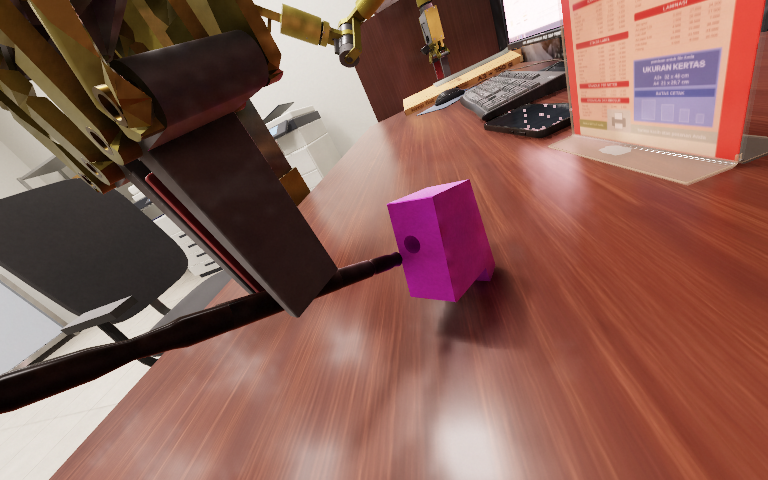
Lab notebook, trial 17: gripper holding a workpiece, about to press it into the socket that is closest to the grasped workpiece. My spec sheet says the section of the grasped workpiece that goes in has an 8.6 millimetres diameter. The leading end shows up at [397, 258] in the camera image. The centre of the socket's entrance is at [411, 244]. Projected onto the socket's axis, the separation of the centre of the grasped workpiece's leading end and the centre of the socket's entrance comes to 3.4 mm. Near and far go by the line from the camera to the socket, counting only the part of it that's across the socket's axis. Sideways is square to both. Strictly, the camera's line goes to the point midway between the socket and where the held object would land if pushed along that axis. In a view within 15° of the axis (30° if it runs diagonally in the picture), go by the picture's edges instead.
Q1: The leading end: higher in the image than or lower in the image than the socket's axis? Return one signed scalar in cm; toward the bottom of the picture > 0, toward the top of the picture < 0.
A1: 0.21
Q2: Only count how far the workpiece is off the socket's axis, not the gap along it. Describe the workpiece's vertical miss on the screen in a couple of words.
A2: Too far down
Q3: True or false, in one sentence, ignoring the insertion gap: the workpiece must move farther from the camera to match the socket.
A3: False, it must not move farther from the camera.
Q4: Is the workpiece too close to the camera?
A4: No.
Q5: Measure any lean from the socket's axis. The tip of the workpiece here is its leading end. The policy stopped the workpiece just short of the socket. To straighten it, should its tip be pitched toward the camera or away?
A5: Its tip should be pitched toward the camera.
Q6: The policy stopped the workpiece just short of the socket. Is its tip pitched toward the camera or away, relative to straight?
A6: Its tip is pitched away from the camera.
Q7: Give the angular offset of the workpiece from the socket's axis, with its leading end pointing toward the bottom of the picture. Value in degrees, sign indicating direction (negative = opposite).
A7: 9.5
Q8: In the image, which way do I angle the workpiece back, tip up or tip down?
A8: Tip up
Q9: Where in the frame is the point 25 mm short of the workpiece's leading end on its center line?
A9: [366, 269]
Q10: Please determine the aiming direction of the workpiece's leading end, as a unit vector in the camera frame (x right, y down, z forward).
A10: [0.64, -0.16, 0.75]
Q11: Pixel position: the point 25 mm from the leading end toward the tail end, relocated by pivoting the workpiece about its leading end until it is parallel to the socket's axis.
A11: [368, 278]
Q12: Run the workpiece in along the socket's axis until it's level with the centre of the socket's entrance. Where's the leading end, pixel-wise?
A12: [401, 256]
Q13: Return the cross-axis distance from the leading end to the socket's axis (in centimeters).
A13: 1.17
